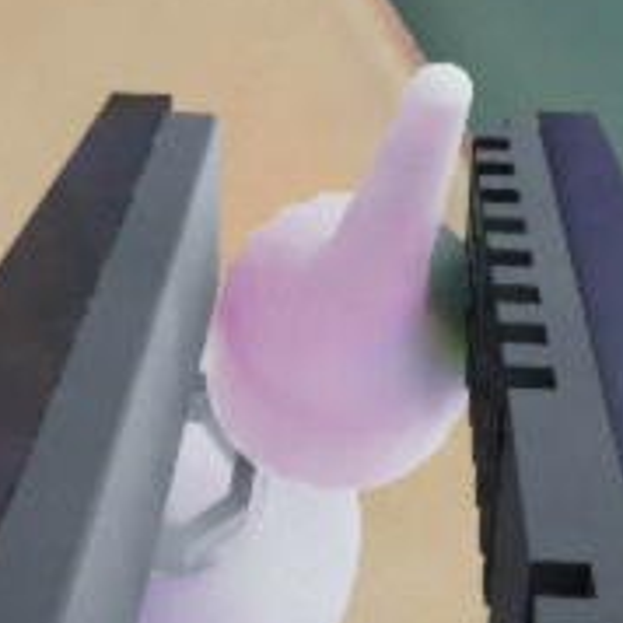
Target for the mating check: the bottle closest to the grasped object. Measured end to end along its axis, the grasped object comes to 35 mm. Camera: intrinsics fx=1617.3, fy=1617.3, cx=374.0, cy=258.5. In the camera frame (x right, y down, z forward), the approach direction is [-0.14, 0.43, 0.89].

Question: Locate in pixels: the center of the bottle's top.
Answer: (163, 451)
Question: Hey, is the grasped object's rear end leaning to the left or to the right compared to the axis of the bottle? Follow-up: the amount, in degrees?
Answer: right, 1 deg
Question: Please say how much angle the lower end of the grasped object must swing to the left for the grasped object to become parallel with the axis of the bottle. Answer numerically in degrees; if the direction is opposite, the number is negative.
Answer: -1
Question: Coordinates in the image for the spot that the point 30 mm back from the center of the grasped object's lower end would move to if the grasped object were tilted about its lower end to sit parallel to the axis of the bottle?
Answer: (407, 142)
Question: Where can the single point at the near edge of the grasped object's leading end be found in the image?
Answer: (308, 495)
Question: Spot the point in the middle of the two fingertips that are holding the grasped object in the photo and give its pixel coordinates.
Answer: (349, 205)
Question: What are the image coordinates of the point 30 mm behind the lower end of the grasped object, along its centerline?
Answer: (414, 134)
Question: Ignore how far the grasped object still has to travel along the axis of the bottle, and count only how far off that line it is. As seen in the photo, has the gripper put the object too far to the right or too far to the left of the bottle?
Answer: It has put it too far to the right.
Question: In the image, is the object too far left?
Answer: No
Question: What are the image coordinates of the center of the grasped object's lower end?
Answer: (331, 373)
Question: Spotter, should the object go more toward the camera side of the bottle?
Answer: Yes
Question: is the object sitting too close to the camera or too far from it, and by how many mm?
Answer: too far from the camera, 6.1 mm
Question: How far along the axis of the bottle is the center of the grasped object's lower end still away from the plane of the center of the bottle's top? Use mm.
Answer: 4.1 mm
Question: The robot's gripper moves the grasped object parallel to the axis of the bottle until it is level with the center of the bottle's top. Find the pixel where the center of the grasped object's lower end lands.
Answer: (324, 395)
